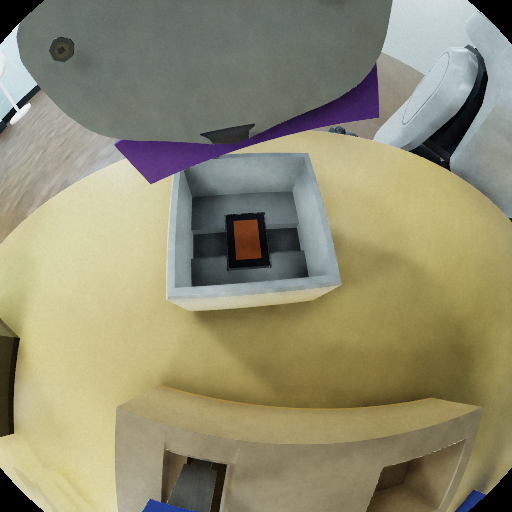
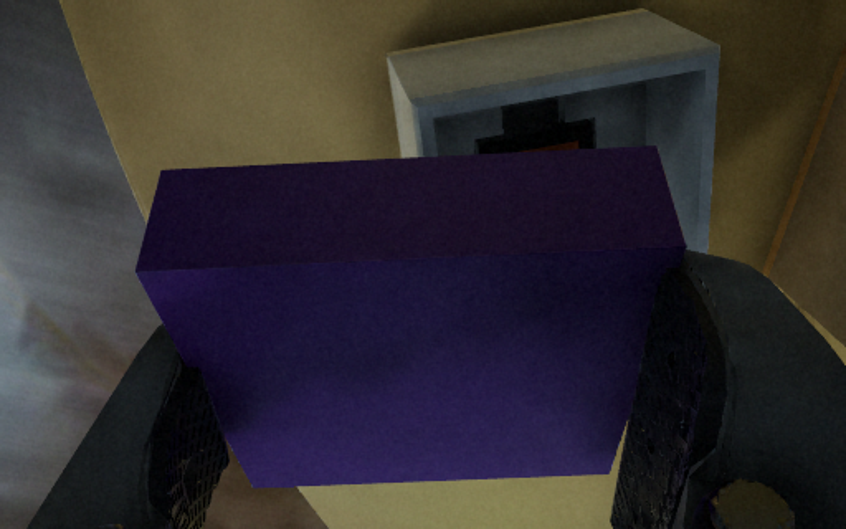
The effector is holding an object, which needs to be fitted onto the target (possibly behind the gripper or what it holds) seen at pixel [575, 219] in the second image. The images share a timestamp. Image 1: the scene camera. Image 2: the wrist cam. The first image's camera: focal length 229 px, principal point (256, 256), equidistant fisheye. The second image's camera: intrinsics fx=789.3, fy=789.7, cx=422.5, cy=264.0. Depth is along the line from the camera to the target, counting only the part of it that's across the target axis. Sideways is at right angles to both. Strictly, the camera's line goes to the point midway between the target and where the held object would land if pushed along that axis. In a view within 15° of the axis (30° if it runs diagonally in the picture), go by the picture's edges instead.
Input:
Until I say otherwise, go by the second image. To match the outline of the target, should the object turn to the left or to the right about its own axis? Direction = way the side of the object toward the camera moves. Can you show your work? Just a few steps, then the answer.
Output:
Across its leading end, its midline runs from (221, 309) to (620, 291)
Matched to the target, that would run from (223, 314) to (621, 286)
So it's rolled about 2° to the right
Answer: left
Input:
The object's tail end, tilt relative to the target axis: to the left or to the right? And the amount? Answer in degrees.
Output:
17 degrees left
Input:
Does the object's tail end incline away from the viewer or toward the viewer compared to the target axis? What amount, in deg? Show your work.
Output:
Leading end at (419, 300)
10 mm back along its center line: (420, 352)
If it were straight, that would be at (430, 334)
The difference has a component of 15.0 px away from the viewer
At about 5.3 px/mm, that's 15.0 / 5.3 = 2.8 mm
Its tail end leans asin(2.8 / 10) = 16° that way, so its leading end points toward the viewer
Answer: 16 degrees away
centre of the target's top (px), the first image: (248, 210)
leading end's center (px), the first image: (251, 98)
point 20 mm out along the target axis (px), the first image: (250, 172)
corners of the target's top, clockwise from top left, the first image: (174, 157), (309, 151), (343, 283), (164, 298)
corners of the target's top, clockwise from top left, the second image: (412, 103), (724, 47), (707, 312), (448, 366)
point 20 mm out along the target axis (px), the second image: (614, 268)
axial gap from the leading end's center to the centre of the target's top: 22.7 mm
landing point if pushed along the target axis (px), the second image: (399, 239)
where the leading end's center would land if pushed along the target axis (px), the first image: (248, 142)
